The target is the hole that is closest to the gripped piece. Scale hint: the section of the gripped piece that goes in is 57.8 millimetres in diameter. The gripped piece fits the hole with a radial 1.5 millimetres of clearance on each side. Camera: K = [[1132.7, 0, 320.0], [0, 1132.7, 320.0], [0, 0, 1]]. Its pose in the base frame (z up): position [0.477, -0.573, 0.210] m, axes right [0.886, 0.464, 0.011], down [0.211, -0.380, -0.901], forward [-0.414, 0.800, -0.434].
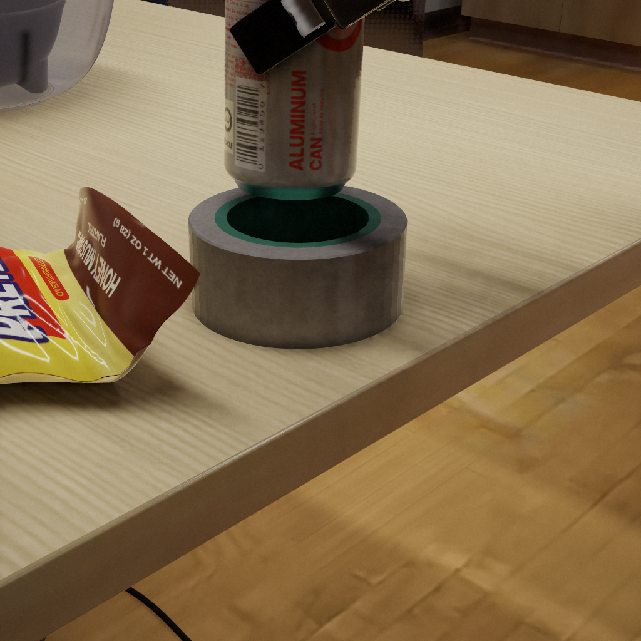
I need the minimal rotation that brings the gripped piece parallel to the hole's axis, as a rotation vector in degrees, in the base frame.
[4, 0, 0]
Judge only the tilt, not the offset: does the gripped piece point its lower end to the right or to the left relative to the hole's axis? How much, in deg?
left, 2°
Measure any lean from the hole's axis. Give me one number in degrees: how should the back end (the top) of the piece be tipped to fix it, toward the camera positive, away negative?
+4°
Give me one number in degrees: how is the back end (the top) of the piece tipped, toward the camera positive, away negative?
-4°
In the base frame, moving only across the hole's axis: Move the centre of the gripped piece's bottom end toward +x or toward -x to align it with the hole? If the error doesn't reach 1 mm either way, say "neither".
+x
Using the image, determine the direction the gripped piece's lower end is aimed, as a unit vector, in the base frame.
[0.00, -0.07, -1.00]
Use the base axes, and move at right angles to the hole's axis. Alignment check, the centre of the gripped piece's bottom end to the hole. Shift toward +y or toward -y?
-y
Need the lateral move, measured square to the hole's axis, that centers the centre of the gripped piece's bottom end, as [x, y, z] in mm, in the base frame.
[11.3, -13.0, 0.0]
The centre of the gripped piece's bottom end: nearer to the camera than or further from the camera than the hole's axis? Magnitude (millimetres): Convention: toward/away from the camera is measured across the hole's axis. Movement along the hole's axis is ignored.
further, 17 mm
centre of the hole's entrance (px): (297, 216)
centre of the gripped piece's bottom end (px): (289, 186)
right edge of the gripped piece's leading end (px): (343, 188)
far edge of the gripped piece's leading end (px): (289, 172)
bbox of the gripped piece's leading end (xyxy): [235, 172, 343, 201]
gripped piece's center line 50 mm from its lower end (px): (293, 70)
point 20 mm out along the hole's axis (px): (298, 171)
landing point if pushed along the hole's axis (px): (289, 202)
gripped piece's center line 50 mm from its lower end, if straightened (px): (289, 72)
